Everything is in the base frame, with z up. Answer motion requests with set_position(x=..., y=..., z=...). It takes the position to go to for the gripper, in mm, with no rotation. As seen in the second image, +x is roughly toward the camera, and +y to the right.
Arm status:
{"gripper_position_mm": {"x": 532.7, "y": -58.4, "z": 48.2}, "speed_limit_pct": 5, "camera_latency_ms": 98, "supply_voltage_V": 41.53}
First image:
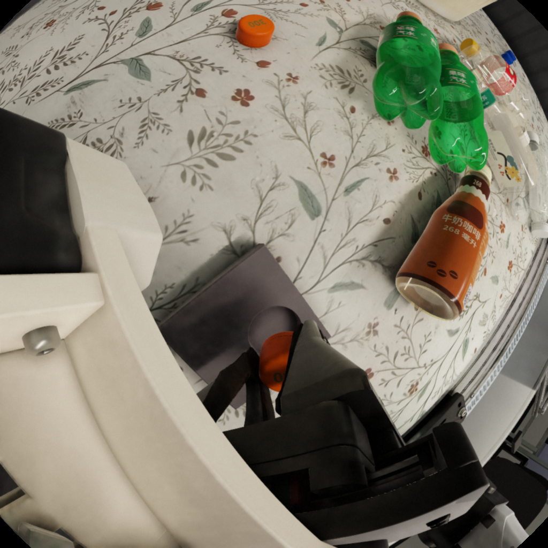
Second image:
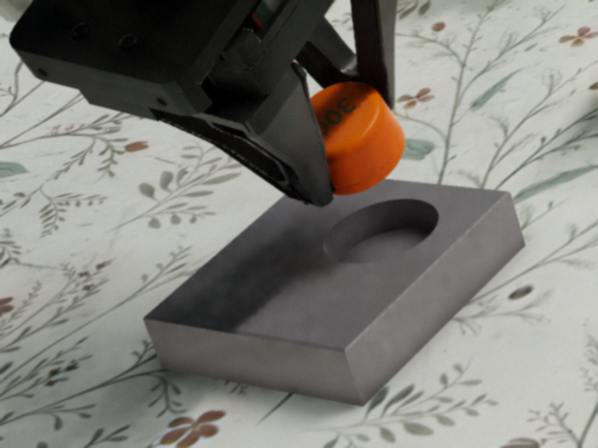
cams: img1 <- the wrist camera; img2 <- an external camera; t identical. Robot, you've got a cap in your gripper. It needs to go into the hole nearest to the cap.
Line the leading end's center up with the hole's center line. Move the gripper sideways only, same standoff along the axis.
set_position(x=530.7, y=-59.2, z=48.2)

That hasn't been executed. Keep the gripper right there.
set_position(x=532.7, y=-58.4, z=48.2)
